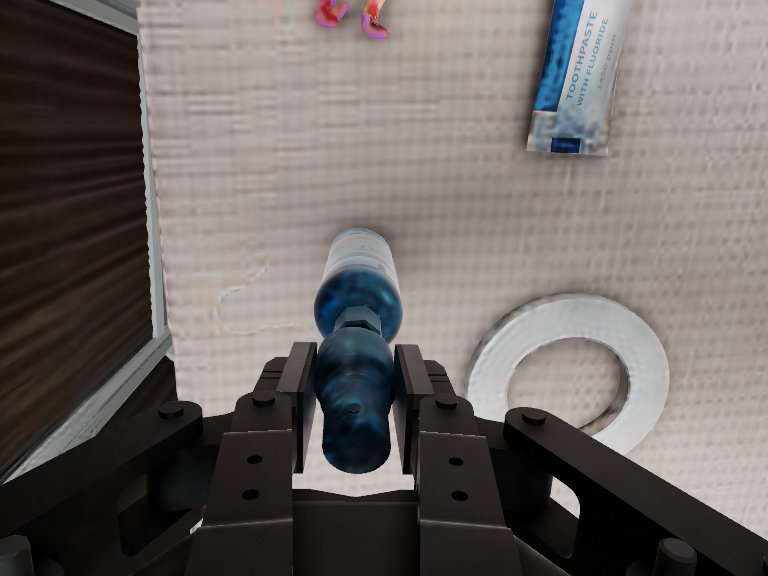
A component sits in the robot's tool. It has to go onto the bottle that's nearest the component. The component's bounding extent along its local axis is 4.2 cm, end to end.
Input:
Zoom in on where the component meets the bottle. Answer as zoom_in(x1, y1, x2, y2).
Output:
zoom_in(230, 270, 460, 500)
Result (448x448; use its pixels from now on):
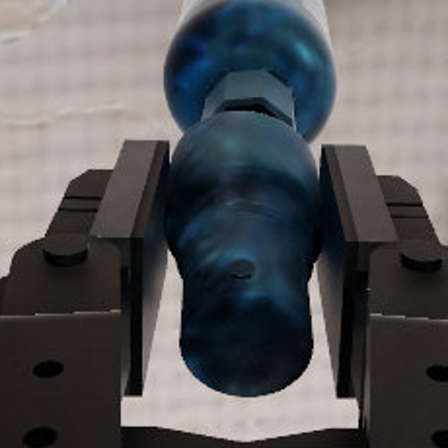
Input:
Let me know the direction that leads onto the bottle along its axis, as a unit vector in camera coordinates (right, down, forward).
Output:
[-0.03, -0.29, 0.96]
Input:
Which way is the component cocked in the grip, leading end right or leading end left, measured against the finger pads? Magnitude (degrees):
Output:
0°
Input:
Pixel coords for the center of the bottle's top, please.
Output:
[248, 143]
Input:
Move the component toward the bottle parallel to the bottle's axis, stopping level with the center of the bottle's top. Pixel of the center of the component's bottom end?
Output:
[246, 120]
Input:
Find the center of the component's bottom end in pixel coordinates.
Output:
[244, 172]
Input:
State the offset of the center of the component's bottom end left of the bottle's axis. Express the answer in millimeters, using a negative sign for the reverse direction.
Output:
0.4
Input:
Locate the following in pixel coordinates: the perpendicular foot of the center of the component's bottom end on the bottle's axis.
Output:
[245, 197]
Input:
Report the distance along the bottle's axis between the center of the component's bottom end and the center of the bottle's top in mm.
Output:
23.3 mm
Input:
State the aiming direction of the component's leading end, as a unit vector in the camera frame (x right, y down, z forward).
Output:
[-0.03, -0.41, 0.91]
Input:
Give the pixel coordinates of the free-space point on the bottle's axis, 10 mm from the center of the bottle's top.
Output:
[247, 164]
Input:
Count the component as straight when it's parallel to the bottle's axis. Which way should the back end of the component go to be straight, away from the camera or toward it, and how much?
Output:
Toward the camera, 8 degrees.
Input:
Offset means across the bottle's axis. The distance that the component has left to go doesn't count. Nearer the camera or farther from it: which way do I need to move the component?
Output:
Farther from it.
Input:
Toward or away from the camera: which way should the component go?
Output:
Away from the camera
